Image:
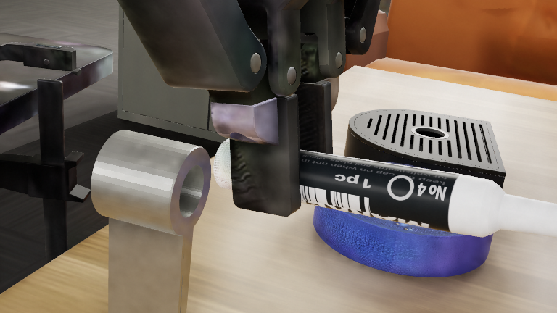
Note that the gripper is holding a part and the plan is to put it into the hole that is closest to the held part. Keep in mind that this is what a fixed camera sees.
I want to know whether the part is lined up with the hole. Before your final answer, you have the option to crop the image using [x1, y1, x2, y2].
[130, 0, 410, 280]
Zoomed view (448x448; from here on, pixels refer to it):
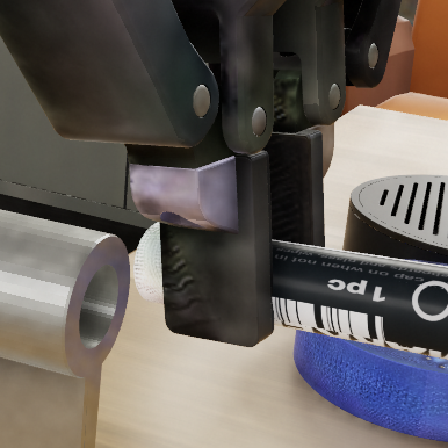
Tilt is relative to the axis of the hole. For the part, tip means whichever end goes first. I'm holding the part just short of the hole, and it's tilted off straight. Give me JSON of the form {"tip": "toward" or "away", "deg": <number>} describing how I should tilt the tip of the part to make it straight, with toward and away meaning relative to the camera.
{"tip": "toward", "deg": 15}
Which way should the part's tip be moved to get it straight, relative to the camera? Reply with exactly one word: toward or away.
toward
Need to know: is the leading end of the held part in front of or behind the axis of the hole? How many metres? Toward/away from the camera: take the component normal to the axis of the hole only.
in front, 0.009 m
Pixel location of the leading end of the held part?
[157, 261]
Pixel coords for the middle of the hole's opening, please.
[99, 306]
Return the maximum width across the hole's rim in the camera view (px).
86 px
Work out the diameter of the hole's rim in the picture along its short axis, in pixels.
34 px
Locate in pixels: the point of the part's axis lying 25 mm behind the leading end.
[255, 278]
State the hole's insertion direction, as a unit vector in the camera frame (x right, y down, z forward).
[-0.94, -0.21, 0.27]
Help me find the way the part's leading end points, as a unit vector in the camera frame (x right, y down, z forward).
[-0.85, -0.14, 0.50]
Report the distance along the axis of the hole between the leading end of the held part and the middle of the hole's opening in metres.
0.015 m
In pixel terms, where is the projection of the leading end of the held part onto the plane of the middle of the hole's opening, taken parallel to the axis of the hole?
[98, 248]
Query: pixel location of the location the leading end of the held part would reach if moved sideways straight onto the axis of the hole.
[157, 320]
